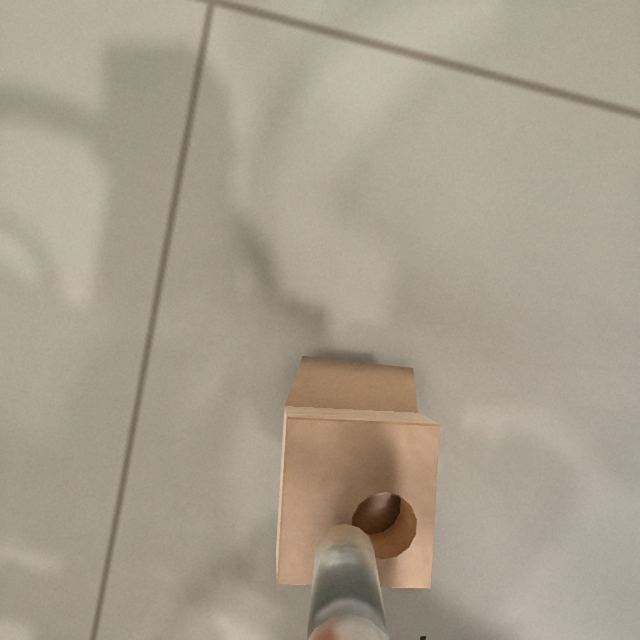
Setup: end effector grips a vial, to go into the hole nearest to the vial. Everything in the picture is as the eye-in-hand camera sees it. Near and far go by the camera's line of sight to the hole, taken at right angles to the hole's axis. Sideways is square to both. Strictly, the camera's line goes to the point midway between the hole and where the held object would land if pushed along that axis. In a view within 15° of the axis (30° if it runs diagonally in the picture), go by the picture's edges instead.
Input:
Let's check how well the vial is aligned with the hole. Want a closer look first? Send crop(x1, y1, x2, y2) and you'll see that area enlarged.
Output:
crop(200, 340, 500, 640)
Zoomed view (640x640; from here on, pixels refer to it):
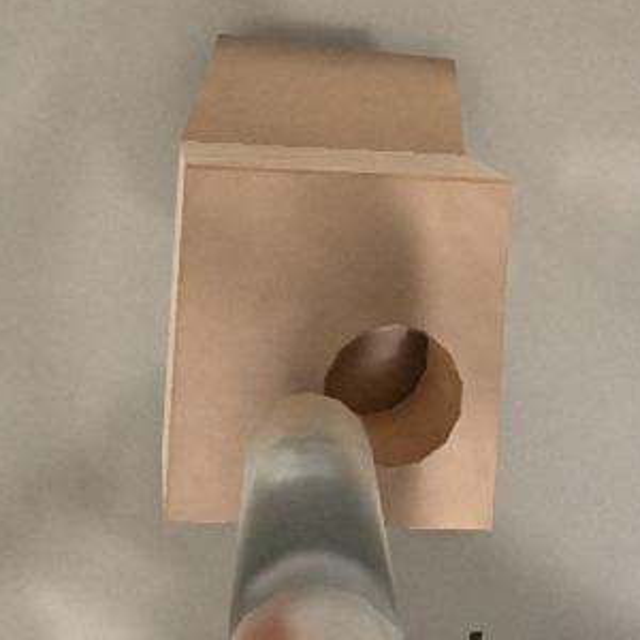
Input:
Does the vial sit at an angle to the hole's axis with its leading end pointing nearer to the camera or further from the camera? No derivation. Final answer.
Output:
further
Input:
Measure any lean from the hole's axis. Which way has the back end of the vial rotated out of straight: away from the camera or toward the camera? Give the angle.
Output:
Toward the camera, 2.6°
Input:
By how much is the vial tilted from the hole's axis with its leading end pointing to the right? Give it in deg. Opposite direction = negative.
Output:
5.2
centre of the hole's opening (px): (392, 396)
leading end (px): (308, 453)
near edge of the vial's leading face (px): (281, 395)
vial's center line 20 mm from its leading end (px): (310, 517)
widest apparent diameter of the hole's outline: 144 px
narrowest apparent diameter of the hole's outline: 138 px
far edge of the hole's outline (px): (422, 460)
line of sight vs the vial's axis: 18.1°
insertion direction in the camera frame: [-0.08, 0.02, 1.00]
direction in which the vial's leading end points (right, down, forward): [0.03, 0.02, 1.00]
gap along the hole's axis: 14 mm
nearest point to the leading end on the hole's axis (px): (413, 430)
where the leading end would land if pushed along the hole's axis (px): (295, 417)
